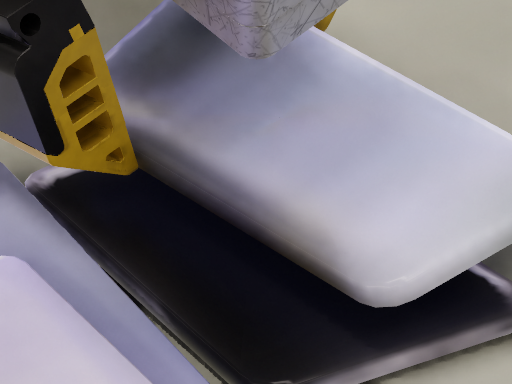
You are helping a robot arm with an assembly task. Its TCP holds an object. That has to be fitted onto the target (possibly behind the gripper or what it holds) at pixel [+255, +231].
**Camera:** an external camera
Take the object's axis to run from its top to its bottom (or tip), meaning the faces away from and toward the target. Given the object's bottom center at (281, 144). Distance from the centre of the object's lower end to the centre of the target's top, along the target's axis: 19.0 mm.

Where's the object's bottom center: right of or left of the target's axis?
Right
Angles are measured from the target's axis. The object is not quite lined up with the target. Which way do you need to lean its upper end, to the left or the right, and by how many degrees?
To the right, 9°
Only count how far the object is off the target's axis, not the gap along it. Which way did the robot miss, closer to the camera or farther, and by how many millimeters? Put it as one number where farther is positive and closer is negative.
+14 mm
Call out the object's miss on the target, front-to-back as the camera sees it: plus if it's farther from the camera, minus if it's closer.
+14 mm
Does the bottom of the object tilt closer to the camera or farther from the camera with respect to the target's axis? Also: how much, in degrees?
Farther, 4°
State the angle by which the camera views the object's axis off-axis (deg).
54°
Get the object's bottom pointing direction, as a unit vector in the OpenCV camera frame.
[0.28, 0.75, 0.61]
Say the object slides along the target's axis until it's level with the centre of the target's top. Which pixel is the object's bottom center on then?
(288, 199)
